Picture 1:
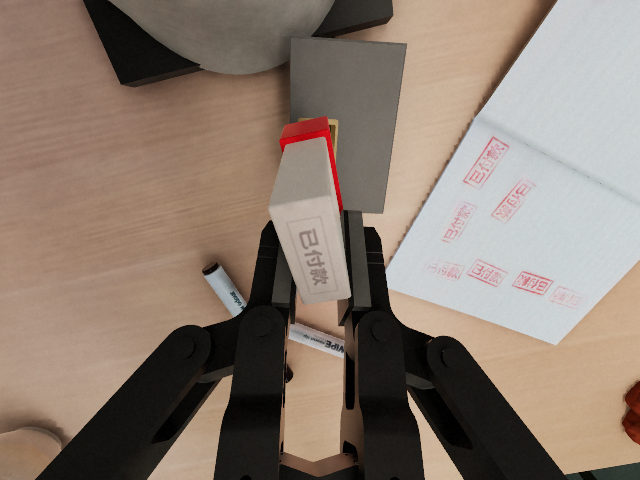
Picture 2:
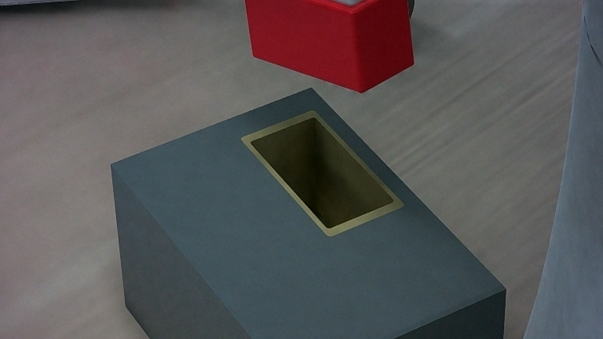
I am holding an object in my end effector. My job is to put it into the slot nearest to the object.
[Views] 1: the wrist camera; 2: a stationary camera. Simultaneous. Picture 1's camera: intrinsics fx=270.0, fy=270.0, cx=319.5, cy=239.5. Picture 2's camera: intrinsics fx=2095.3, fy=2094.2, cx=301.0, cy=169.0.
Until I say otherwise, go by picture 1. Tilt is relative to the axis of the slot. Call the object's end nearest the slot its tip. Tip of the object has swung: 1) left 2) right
2
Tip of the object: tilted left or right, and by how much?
Right by 2°
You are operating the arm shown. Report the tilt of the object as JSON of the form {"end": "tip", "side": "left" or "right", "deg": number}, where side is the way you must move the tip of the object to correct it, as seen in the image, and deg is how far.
{"end": "tip", "side": "left", "deg": 2}
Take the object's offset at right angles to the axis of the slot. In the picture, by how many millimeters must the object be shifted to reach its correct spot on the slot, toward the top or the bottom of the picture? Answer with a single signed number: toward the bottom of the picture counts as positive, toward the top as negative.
+2.8 mm
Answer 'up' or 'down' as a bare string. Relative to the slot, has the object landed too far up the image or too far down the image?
up
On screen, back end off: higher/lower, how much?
Lower, 14°
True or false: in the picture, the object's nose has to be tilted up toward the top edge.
False
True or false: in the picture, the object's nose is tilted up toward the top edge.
True
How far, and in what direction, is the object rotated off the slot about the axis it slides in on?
14 degrees counterclockwise
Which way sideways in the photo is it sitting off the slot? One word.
left
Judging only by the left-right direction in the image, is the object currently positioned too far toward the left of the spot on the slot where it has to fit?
Yes
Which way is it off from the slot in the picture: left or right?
Left
